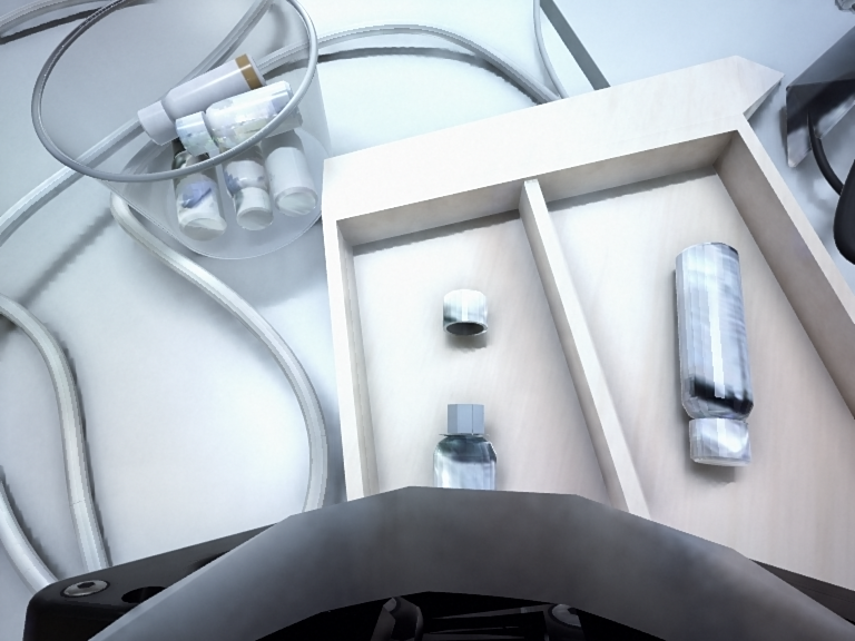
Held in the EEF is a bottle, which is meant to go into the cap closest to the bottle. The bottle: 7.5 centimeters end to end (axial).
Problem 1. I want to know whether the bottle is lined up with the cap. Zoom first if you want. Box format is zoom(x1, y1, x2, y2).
zoom(280, 220, 570, 510)
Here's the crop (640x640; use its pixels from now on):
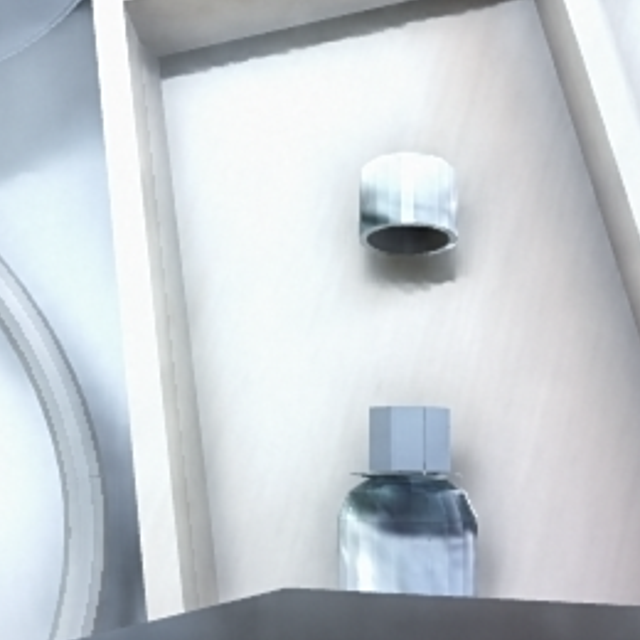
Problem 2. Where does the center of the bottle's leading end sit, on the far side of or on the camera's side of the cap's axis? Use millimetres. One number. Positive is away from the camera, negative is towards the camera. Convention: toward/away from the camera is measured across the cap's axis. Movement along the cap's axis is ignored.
-9
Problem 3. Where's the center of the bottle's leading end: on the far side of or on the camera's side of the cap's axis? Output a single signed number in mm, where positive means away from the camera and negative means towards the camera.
-9
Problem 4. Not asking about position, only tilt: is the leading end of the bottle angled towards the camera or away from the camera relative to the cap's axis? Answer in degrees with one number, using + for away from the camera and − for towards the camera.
-8
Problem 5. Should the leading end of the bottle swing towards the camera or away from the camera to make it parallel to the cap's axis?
away
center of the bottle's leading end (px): [410, 408]
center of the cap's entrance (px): [408, 240]
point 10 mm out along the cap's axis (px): [408, 293]
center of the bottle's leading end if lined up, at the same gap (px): [409, 418]
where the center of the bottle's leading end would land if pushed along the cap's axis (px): [408, 221]
